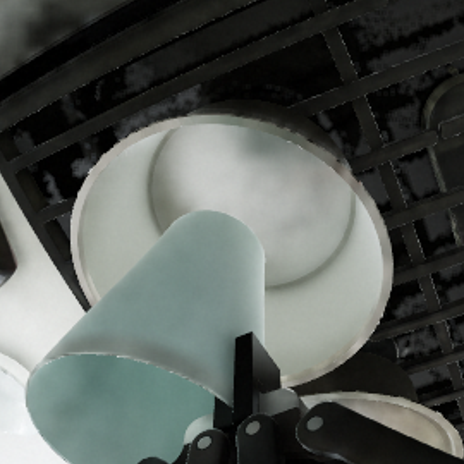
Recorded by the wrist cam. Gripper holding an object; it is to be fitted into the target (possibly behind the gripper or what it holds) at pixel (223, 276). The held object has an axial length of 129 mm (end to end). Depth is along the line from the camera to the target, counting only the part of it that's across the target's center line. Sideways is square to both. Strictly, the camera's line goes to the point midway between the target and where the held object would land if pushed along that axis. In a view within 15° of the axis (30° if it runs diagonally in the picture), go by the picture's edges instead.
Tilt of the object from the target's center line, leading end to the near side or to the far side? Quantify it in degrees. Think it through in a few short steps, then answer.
If it were straight, the object would be seen about 34° from end-on
It's seen about 34° from end-on
Its tail end leans 34 - 34 = 0°
So: 0°
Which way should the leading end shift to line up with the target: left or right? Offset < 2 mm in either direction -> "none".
Right
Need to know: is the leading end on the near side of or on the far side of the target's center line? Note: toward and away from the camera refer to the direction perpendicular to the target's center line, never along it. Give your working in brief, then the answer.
Leading end at (213, 253), target at (223, 276)
Gap along the axis ≈ 3.3 mm
Pushed straight in, it lands at (215, 250)
Its miss has a component of 21.1 px to the near side
Scale that way ≈ 1.47 px/mm
Offset = 21.1 / 1.47 = 14.4 mm
So: Near side
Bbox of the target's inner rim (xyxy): [79, 124, 383, 386]
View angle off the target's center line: 36°
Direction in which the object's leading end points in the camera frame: [0.14, -0.37, 0.92]
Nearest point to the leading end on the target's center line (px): (221, 279)
